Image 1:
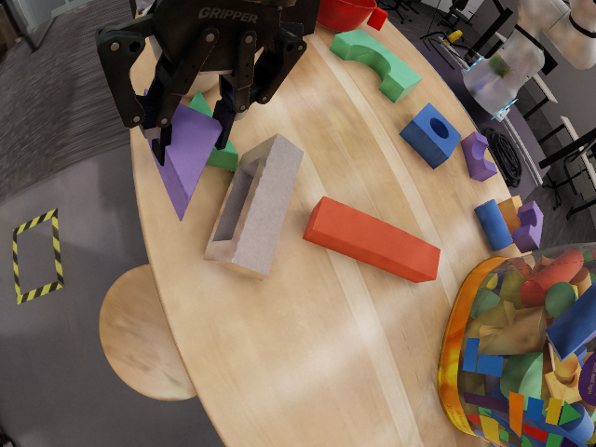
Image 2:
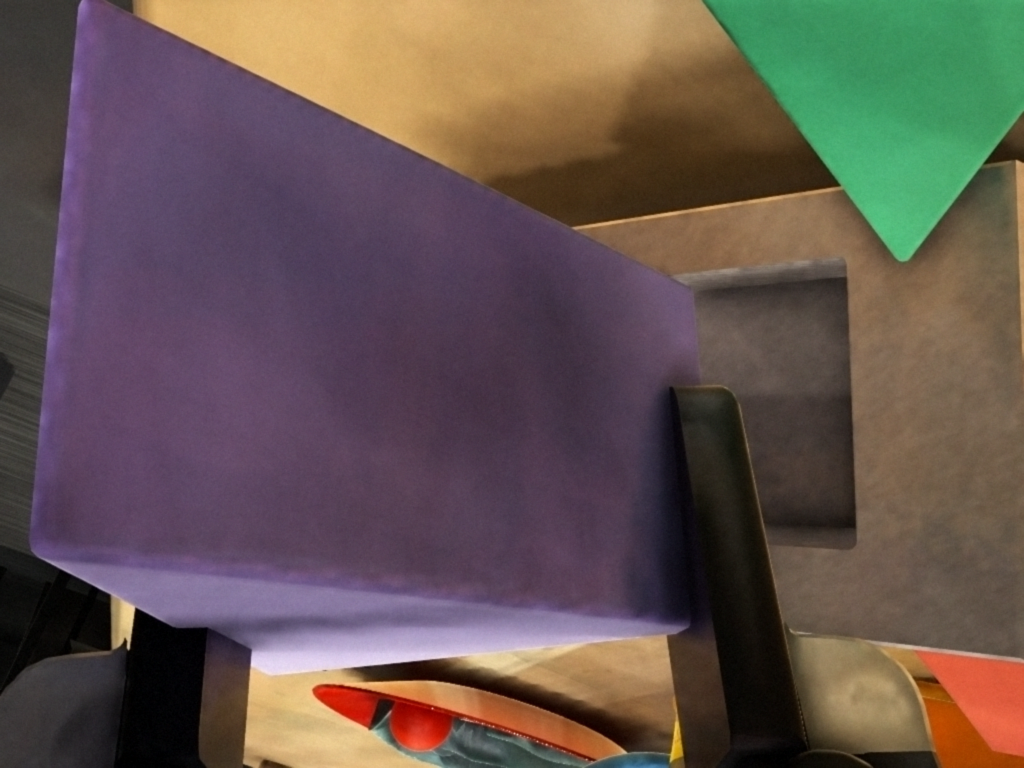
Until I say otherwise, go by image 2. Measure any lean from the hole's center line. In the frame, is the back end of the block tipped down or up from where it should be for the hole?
up

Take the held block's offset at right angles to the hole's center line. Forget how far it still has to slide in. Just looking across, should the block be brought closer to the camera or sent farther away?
farther away

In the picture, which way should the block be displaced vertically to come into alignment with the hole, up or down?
Up

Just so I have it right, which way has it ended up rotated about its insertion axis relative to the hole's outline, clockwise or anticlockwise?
Anticlockwise
